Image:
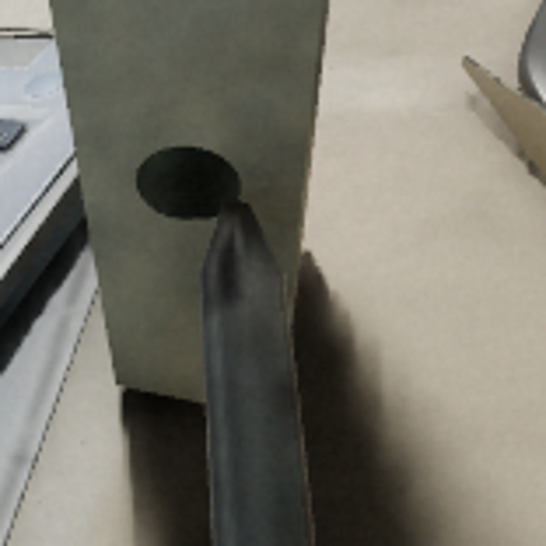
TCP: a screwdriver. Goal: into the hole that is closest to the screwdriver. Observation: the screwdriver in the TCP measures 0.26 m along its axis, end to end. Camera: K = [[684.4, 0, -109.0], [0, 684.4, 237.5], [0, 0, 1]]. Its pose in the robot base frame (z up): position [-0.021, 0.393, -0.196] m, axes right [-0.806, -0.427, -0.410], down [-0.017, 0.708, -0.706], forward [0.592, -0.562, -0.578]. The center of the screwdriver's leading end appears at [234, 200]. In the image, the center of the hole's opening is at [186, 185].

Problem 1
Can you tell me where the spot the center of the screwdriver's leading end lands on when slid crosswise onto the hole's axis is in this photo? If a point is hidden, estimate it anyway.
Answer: [185, 190]
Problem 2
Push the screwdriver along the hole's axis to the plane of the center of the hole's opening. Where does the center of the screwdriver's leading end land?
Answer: [235, 194]
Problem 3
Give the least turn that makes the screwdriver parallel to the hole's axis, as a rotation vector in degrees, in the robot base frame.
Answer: [18, 0, -9]
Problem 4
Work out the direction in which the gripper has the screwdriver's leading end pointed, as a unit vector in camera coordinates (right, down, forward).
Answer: [0.15, -0.89, 0.44]
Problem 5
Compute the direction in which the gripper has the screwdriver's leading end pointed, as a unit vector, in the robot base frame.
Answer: [0.15, -0.94, 0.31]
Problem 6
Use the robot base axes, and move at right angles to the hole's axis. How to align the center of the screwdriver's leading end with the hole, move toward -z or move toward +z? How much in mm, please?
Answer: +z, 1.5 mm
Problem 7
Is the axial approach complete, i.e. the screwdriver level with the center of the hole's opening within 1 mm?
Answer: Yes
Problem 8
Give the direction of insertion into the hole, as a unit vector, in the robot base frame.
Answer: [0.00, -1.00, 0.00]
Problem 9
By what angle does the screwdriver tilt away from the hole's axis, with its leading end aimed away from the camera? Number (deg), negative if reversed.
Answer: -15
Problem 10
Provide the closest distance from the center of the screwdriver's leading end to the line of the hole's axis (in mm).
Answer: 5.0 mm
